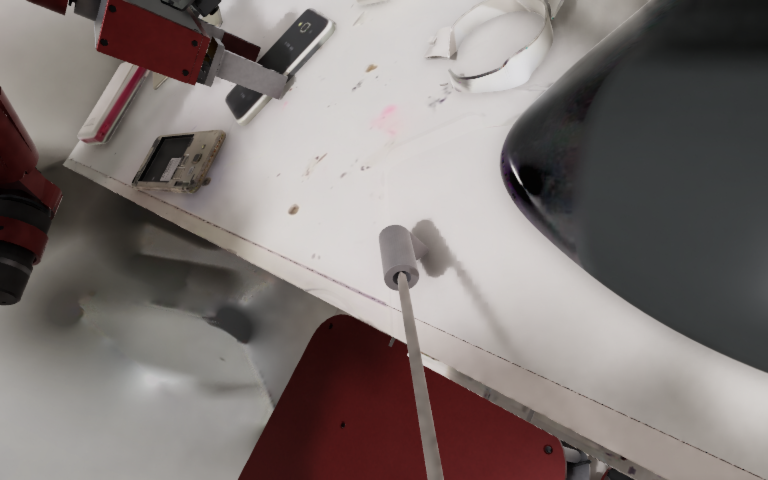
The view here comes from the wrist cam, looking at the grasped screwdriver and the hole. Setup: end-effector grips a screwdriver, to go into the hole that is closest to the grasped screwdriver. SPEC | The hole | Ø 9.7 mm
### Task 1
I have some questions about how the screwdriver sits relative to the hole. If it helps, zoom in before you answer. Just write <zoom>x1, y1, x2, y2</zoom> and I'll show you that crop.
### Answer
<zoom>360, 230, 460, 330</zoom>
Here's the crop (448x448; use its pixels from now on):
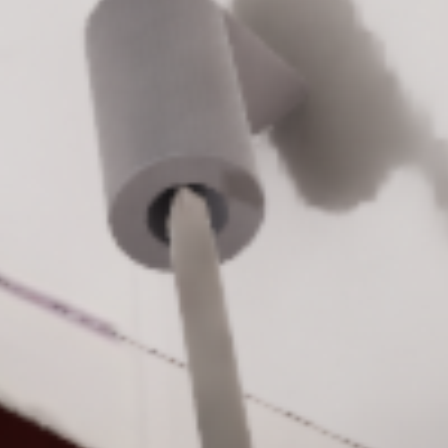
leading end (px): (182, 188)
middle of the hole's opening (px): (187, 215)
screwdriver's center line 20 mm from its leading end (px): (203, 310)
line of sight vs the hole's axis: 42°
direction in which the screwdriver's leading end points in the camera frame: [-0.07, -0.56, 0.83]
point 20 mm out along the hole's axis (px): (210, 338)
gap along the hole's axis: 5.8 mm
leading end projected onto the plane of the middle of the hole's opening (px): (176, 155)
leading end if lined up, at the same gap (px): (193, 249)
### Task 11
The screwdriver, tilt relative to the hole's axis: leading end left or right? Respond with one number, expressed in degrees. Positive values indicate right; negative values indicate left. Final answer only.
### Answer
1
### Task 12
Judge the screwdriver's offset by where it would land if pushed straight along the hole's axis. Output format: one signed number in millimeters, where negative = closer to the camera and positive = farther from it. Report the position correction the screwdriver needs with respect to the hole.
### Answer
9.2
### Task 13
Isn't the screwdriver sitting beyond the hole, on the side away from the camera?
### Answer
No
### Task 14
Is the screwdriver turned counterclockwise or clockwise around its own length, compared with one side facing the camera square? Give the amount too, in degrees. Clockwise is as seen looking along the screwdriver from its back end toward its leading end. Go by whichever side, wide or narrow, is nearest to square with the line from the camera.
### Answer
Can't tell exactly from this view: somewhere between 41° clockwise and 7° clockwise. A closer look or another angle would help.
